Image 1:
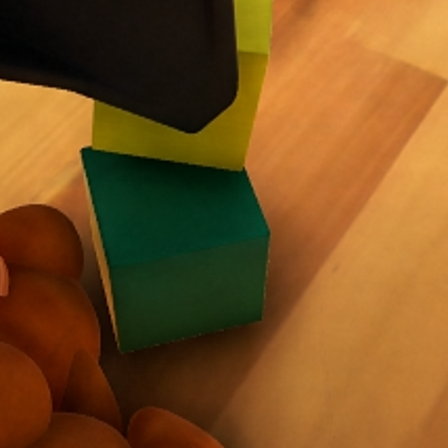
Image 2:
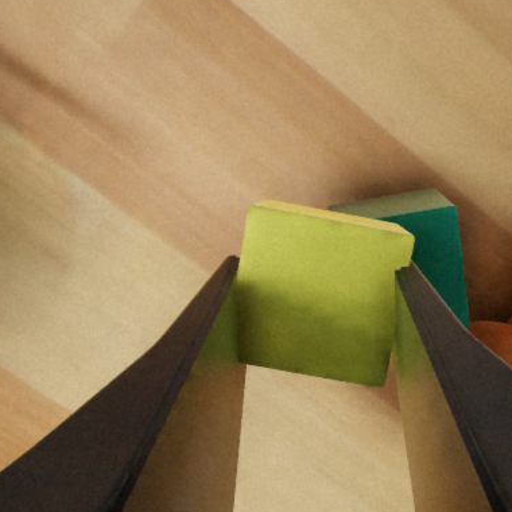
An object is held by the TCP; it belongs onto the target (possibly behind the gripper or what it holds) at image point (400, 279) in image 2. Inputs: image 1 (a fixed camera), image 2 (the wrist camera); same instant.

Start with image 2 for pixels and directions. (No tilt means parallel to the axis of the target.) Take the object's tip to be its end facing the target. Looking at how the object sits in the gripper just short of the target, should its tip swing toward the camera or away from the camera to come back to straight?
Its tip should swing 7° toward the camera.

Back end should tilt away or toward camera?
away

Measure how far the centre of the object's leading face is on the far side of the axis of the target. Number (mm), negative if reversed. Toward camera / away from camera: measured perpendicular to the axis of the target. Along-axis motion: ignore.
-5

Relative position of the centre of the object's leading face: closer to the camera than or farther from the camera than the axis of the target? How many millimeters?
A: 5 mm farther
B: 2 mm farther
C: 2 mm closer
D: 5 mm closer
D

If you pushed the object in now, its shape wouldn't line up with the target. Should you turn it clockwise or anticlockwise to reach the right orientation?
Turn it anticlockwise.
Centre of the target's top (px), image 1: (171, 188)
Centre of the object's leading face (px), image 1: (175, 106)
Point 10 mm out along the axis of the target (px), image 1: (170, 152)
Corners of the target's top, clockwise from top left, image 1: (78, 146), (226, 117), (272, 233), (107, 269)
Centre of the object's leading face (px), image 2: (321, 274)
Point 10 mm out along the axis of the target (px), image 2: (405, 292)
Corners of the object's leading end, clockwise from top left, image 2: (266, 198), (399, 223), (373, 347), (245, 323)
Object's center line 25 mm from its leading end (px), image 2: (318, 295)
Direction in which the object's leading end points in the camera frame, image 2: [0.00, -0.16, 0.99]
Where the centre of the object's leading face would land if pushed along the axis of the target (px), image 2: (321, 270)
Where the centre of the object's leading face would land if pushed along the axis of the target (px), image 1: (175, 118)

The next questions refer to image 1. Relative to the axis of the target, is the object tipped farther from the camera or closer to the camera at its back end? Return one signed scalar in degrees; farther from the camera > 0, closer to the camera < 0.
1

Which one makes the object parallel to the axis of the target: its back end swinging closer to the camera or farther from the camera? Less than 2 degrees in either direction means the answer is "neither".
neither
